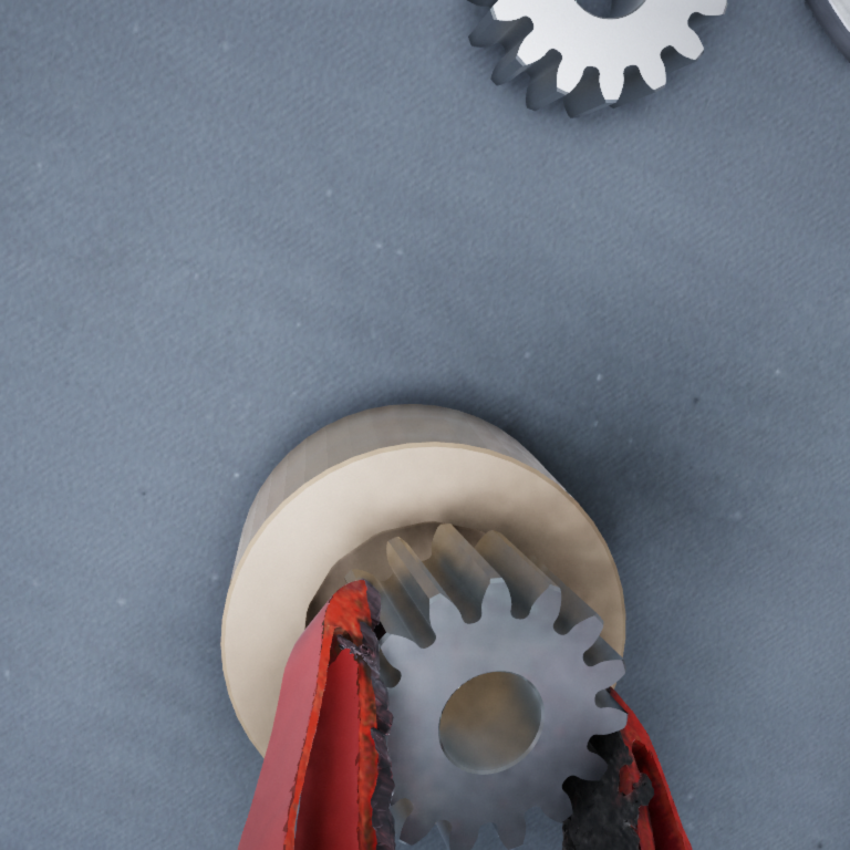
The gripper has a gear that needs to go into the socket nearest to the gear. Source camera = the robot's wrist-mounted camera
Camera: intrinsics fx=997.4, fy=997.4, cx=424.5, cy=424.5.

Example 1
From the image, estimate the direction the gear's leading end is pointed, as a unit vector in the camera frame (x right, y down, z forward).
[-0.26, -0.21, 0.94]
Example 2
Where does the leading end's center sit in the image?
(441, 647)
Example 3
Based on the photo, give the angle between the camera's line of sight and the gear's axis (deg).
29°
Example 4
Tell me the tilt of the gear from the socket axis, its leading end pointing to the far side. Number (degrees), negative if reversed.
-3
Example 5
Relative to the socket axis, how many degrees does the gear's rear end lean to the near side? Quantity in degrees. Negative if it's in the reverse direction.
-3
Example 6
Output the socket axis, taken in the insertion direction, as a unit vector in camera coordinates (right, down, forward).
[-0.11, -0.19, 0.97]
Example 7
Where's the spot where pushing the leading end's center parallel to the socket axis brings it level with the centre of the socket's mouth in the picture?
(434, 623)
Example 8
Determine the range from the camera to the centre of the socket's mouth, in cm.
17.7 cm
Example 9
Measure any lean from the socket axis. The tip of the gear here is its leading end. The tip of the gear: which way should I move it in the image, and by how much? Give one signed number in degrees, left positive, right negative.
-8°
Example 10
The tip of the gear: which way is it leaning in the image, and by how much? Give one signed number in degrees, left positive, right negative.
8°
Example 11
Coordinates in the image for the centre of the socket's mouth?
(428, 642)
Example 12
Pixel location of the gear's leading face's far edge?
(471, 756)
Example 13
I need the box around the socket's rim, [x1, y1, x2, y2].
[303, 521, 550, 755]
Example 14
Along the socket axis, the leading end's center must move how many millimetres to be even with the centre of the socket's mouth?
10.0 mm
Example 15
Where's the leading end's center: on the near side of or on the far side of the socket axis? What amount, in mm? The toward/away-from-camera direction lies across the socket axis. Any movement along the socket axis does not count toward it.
Near side, 3.0 mm
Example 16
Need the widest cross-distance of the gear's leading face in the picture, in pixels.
259 px
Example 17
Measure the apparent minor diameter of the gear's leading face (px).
227 px
